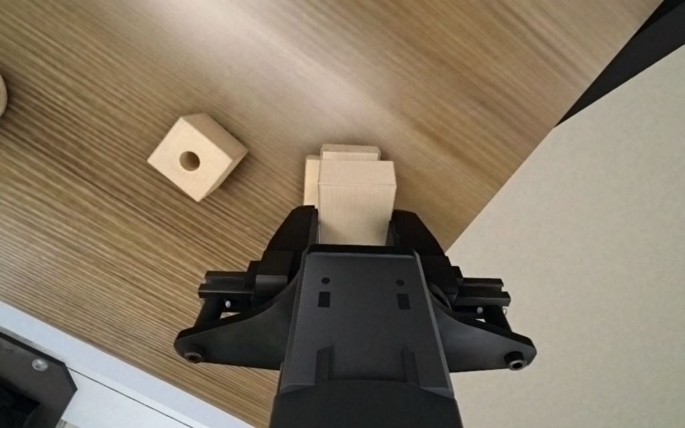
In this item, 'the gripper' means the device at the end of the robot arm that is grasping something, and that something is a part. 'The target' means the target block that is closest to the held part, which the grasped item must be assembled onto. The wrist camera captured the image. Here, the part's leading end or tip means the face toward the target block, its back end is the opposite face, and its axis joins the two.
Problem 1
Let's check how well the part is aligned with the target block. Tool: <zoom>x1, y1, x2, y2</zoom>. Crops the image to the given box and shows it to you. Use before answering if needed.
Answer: <zoom>260, 50, 490, 280</zoom>
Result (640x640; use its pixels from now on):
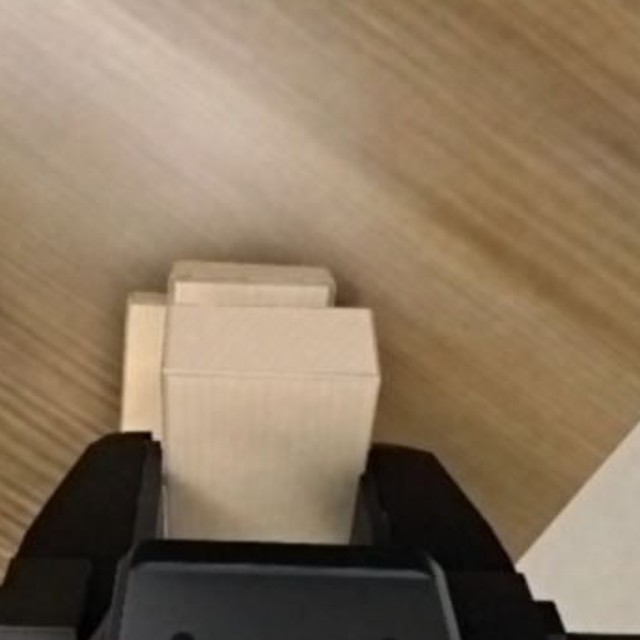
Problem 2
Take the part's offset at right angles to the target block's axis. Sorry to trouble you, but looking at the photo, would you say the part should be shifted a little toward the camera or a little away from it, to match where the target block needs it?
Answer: away
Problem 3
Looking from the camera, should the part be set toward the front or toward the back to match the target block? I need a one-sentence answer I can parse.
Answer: It should be set toward the back.
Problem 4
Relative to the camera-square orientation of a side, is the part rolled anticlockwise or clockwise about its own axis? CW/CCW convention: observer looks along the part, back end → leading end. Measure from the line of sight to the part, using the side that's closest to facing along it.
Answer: Clockwise
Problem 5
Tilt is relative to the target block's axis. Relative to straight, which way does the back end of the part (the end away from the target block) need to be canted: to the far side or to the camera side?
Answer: Camera side
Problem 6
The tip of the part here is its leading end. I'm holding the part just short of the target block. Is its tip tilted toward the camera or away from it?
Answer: Toward the camera.
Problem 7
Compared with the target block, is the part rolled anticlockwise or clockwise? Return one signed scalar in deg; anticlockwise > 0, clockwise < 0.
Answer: 1
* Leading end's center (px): (260, 450)
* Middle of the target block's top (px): (244, 441)
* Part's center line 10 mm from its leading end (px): (261, 496)
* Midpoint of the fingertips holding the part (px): (257, 487)
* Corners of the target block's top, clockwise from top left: (167, 272), (337, 279), (313, 593), (161, 587)
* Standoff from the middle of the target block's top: 20.0 mm
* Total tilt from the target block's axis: 28°
